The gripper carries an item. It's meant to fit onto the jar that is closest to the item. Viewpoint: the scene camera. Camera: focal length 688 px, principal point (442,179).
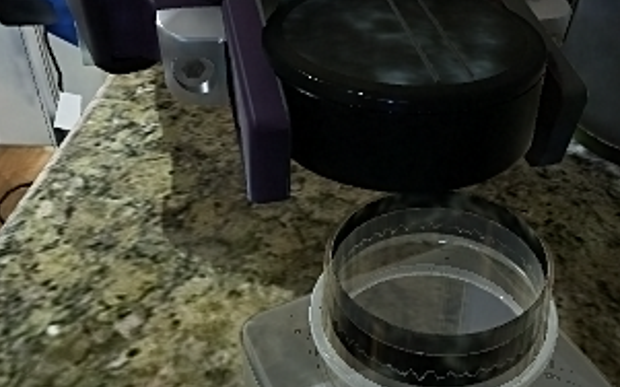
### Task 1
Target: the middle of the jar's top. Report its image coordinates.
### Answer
(440,252)
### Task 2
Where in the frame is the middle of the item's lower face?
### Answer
(401,117)
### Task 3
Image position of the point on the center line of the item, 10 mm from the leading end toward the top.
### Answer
(404,73)
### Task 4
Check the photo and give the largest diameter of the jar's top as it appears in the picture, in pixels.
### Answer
232
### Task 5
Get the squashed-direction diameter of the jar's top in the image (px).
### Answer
153
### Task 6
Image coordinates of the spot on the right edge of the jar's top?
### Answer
(555,261)
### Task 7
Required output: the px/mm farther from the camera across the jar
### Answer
3.1
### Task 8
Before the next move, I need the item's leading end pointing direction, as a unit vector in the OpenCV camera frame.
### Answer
[-0.08, 0.82, 0.57]
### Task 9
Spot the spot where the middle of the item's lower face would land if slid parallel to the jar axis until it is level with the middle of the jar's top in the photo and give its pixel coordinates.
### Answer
(396,210)
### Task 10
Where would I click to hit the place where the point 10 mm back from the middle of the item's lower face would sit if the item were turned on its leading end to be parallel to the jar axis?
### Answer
(404,74)
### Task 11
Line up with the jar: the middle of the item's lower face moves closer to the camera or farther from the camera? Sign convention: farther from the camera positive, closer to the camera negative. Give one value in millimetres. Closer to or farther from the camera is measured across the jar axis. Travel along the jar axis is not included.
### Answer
-13.5
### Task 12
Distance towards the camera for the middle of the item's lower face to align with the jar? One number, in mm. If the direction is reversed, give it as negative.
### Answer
13.5
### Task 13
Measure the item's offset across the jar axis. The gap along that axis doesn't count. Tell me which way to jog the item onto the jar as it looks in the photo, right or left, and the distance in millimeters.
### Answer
Right, 10.3 millimeters
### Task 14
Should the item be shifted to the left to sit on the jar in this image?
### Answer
No
